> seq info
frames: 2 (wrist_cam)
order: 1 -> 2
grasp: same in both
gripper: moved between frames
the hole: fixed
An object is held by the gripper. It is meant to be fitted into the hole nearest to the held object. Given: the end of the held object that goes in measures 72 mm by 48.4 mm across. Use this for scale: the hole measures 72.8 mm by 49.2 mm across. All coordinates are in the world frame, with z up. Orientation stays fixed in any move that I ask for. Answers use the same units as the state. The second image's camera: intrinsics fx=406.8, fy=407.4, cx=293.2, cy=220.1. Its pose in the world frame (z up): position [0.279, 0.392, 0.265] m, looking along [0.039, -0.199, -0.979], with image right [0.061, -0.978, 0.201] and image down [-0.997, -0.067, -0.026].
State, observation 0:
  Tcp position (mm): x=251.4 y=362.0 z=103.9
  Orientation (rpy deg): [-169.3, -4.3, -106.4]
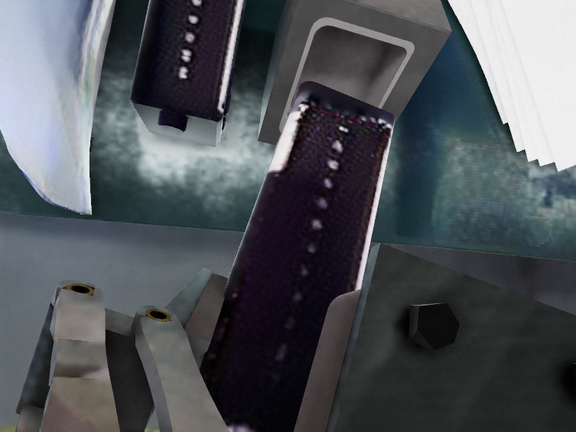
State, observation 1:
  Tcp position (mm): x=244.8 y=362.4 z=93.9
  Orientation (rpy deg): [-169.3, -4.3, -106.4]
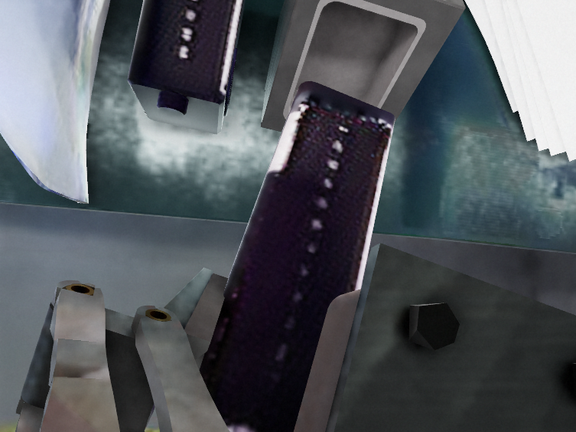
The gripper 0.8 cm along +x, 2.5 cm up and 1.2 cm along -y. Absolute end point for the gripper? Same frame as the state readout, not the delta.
x=252.8 y=350.4 z=118.9
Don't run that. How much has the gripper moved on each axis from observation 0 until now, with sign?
x=-6.6 y=0.4 z=-10.0
